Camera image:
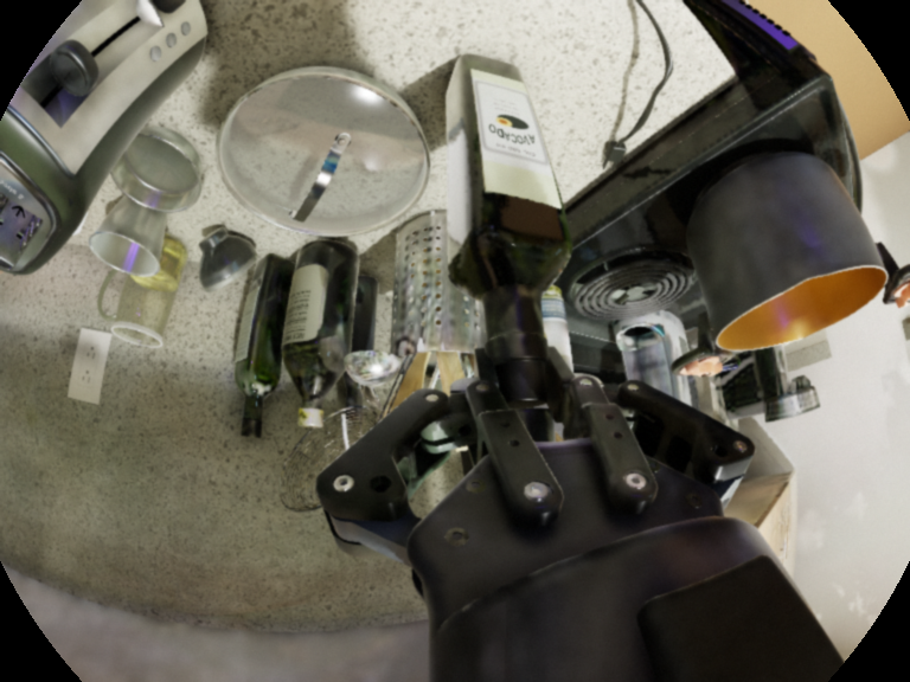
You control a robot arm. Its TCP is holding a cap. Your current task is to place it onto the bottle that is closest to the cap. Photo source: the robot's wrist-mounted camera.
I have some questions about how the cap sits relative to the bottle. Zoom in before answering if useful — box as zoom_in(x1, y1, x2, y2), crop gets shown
zoom_in(450, 340, 570, 460)
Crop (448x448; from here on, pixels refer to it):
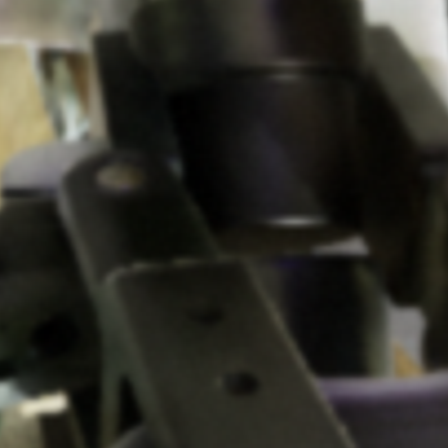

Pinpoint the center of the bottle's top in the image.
[263, 241]

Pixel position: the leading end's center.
[263, 270]

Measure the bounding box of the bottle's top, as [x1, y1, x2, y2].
[163, 223, 363, 257]

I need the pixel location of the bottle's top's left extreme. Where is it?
[161, 249]

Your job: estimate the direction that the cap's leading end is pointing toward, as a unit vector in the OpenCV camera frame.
[-0.02, -0.94, 0.33]

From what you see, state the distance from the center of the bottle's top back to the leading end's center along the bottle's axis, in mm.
3.3

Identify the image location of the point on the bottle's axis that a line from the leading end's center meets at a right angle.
[265, 268]

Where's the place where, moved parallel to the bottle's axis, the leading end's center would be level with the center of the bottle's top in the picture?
[261, 243]

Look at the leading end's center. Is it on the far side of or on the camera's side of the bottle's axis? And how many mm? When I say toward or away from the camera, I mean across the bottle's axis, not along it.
Can't tell exactly from this view: somewhere between 2.0 mm to the camera's side and 14.0 mm to the far side. I'd look again from closer, or from another side.

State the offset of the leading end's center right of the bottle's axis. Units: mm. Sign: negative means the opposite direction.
-0.2
